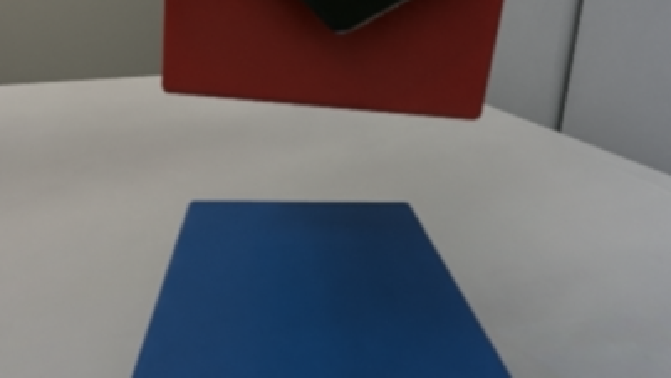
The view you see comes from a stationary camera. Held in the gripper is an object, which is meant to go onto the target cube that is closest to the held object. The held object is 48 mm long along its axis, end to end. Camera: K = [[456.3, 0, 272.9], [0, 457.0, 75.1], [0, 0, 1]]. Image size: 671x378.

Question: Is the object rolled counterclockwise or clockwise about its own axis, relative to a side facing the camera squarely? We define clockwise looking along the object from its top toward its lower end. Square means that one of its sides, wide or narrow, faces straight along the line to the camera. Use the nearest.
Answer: counterclockwise

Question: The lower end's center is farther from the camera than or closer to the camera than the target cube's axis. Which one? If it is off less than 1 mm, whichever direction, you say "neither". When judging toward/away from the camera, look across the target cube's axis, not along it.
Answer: farther

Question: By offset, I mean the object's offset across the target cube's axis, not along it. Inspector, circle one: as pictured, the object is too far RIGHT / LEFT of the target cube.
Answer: Left

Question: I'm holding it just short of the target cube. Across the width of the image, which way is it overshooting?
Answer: To the left.

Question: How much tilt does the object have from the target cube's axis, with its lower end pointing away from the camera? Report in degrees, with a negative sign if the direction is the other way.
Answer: -2

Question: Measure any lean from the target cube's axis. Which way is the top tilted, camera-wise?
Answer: Away from the camera.

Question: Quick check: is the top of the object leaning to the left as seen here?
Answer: No.
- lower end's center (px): [310, 73]
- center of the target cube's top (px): [309, 271]
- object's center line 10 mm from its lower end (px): [316, 21]
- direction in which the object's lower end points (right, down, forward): [-0.09, 0.97, 0.22]
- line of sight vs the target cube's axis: 53°
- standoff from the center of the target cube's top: 29 mm
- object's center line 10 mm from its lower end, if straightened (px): [312, 21]
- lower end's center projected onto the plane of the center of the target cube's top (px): [305, 210]
